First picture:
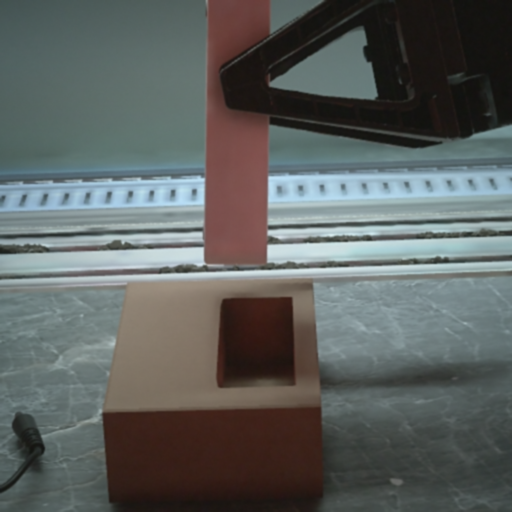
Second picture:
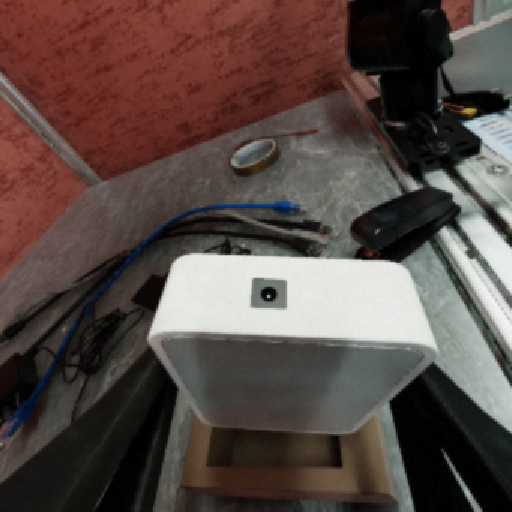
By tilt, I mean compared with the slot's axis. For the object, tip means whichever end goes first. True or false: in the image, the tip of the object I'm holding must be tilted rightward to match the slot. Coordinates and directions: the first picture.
True
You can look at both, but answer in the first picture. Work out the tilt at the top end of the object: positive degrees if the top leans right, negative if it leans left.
+3°
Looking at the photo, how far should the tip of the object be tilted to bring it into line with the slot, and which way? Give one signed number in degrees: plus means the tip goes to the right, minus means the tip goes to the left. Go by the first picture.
3°
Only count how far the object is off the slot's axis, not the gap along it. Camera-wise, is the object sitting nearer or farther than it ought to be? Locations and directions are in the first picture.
farther
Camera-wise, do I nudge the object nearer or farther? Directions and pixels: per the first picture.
nearer
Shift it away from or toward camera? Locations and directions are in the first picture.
Toward
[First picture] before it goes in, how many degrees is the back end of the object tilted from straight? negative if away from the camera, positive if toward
-23°
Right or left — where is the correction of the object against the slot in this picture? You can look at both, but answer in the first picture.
Right
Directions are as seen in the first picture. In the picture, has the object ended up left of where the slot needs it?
Yes
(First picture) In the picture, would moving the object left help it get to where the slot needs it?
No
